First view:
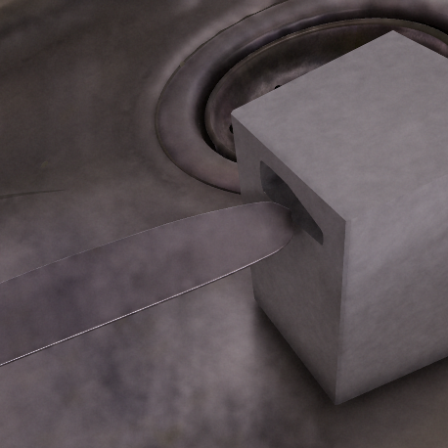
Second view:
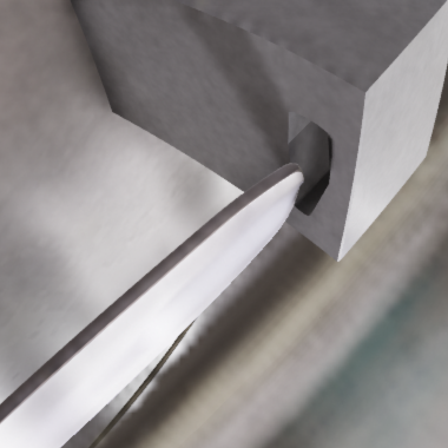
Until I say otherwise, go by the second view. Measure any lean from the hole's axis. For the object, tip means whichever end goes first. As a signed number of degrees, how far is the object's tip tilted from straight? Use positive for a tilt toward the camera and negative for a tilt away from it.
-4.6°

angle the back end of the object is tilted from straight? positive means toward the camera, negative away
+4.6°

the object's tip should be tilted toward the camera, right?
yes

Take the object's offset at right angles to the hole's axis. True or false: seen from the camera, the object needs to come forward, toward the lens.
True
